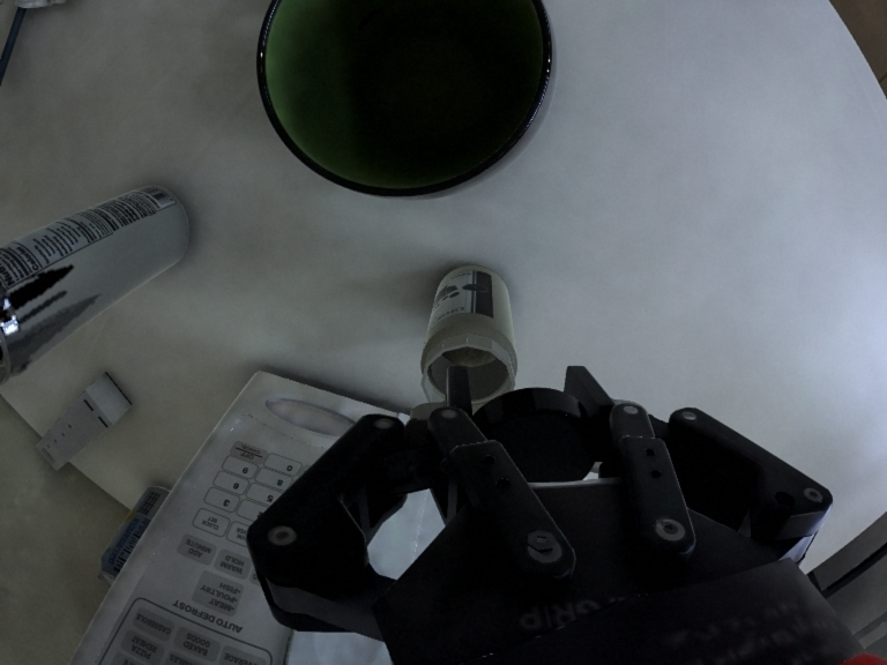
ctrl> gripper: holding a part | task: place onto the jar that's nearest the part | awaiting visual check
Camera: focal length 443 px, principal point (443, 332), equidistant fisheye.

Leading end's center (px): (527, 438)
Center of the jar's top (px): (467, 384)
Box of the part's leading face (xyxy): [462, 386, 589, 480]
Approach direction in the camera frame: [0.08, -0.47, 0.88]
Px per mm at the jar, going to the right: 2.4
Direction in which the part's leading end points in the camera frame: [-0.01, -0.50, 0.87]
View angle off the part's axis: 45°
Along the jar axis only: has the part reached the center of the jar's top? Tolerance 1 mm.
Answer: No
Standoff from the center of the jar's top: 36 mm
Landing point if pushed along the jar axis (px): (520, 380)
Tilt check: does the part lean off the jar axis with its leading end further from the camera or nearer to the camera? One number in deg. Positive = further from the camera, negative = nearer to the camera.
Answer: -2
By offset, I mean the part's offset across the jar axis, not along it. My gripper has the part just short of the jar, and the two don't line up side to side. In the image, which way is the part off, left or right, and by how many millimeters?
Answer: Right, 22 mm
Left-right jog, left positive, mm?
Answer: 22 mm
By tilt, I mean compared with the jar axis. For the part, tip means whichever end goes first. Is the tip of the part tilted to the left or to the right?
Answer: The tip is tilted to the left.
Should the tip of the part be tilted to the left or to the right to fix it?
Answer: The tip should be tilted to the right.
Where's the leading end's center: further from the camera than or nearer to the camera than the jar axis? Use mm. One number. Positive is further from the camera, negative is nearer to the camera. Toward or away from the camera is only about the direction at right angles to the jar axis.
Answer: -1
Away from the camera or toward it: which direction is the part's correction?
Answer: Away from the camera.
